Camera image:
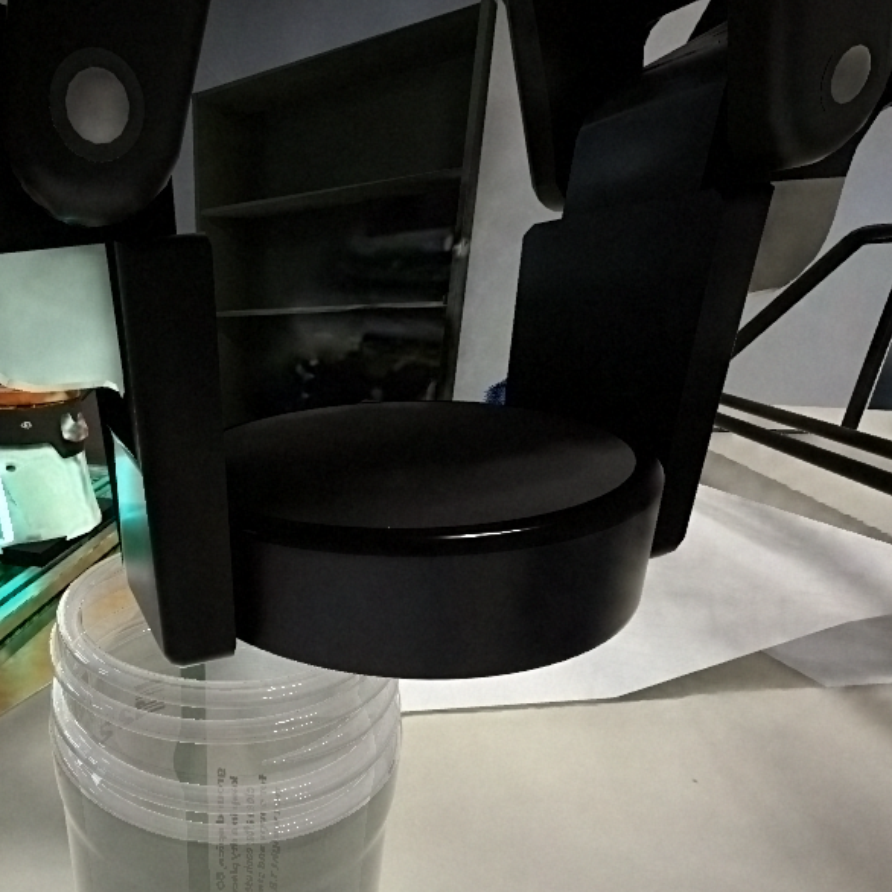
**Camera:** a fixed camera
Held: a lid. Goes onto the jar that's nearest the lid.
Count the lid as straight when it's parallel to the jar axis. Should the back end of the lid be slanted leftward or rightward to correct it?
It should be slanted rightward.
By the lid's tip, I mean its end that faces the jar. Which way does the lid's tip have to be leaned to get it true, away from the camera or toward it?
Toward
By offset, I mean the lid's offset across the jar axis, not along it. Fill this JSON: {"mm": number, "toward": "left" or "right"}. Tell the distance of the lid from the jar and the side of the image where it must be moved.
{"mm": 19.6, "toward": "left"}
